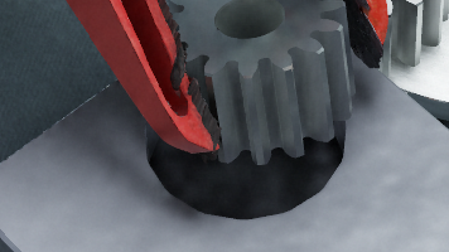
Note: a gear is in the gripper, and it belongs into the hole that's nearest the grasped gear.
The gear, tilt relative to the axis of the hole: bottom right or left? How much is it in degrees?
4.7° right
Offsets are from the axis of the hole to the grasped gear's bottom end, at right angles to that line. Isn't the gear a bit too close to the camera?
No
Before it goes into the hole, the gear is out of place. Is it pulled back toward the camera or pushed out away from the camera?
Pushed out
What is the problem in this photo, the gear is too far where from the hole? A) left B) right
B
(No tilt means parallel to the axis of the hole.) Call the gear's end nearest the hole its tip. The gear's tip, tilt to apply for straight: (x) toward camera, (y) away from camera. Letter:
y
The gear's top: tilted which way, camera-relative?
Away from the camera.
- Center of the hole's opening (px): (244, 134)
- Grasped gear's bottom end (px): (262, 105)
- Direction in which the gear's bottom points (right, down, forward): [0.16, 0.77, 0.62]
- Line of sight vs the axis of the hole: 34.7°
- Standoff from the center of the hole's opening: 8.1 mm
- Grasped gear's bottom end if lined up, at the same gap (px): (243, 114)
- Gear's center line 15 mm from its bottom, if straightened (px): (261, 66)
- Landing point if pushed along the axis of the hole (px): (263, 126)
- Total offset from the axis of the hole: 4.8 mm
